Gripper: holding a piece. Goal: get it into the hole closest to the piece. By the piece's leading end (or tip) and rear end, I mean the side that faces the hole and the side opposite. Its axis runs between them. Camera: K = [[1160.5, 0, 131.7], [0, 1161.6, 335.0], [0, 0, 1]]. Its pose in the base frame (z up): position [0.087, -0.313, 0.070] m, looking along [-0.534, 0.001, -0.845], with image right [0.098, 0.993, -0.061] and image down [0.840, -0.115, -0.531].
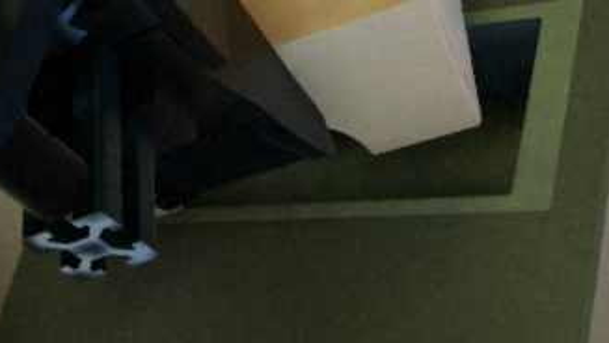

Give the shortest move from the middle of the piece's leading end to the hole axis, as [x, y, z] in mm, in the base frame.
[3.9, 5.4, 2.6]
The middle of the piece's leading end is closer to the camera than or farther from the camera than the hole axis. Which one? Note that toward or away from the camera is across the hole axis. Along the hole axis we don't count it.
farther
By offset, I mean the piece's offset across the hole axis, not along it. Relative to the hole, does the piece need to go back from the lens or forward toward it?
Forward toward the lens, 5.1 mm.
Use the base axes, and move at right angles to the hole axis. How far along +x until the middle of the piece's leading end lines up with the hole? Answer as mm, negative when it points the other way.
3.9
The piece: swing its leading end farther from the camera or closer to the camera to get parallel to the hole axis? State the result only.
closer
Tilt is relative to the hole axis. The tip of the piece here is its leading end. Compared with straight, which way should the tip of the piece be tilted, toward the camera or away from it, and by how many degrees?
Toward the camera, 7°
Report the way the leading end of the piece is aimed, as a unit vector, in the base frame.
[-0.08, 0.41, -0.91]
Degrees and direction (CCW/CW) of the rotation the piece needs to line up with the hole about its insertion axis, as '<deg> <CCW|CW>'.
16 CW
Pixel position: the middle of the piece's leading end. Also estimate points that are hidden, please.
[270, 103]
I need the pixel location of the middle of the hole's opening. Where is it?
[319, 119]
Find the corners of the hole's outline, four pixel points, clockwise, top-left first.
[170, 61], [542, 16], [511, 195], [121, 211]
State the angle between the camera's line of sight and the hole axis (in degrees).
44°
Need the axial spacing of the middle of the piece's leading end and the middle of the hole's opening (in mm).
3.4 mm
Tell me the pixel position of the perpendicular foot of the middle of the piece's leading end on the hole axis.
[311, 106]
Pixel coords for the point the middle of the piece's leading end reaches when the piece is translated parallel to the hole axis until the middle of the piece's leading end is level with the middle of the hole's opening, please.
[278, 117]
